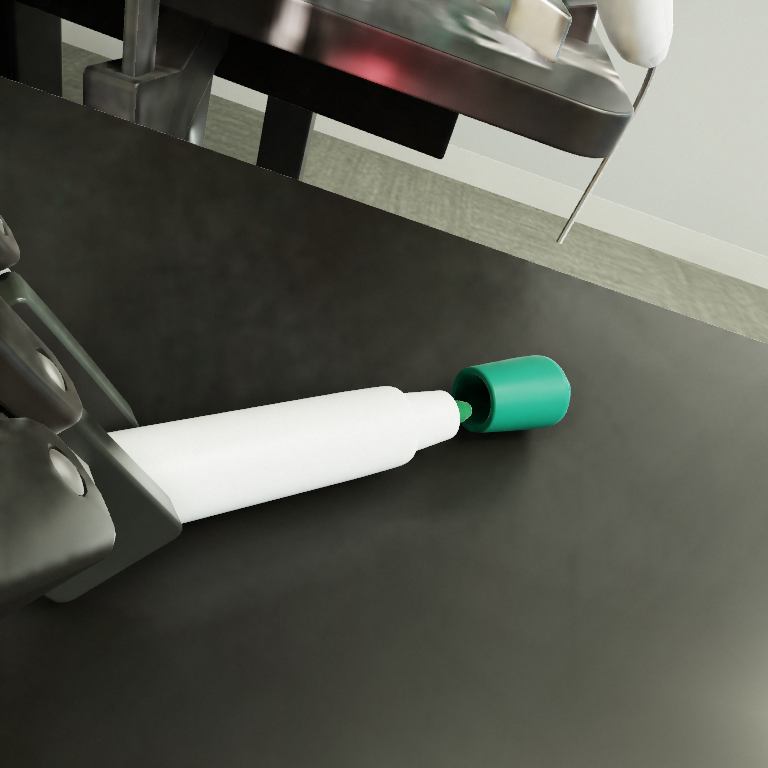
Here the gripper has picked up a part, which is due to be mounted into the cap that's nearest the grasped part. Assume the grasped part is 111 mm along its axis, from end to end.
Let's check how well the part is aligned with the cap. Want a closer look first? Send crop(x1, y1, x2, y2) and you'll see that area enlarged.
crop(320, 250, 590, 520)
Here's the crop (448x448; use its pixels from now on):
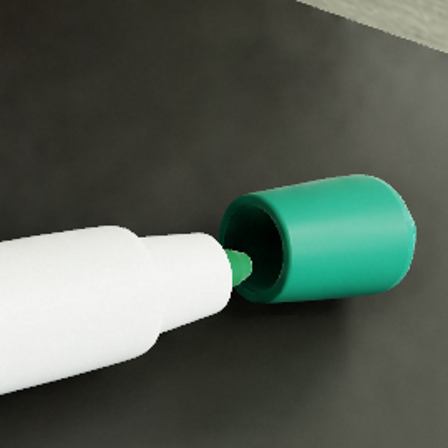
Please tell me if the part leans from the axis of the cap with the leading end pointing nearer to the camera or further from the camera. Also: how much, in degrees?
further, 4.2°
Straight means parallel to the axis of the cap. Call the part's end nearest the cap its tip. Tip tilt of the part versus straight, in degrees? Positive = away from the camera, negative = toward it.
+4.2°
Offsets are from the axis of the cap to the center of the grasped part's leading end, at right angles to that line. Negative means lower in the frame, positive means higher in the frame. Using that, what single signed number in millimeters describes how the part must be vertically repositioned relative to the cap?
+2 mm
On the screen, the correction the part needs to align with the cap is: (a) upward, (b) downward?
(a) upward
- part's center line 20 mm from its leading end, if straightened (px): [122, 281]
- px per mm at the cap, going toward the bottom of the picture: 7.0
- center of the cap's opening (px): [252, 249]
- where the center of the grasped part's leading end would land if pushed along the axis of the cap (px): [264, 262]
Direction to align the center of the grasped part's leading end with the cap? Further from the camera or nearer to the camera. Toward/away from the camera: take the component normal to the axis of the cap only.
further
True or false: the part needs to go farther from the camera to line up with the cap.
True
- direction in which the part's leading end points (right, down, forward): [0.82, -0.14, 0.56]
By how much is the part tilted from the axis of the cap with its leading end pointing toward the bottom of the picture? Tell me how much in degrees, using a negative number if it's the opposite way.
-3.4
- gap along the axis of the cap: 3 mm
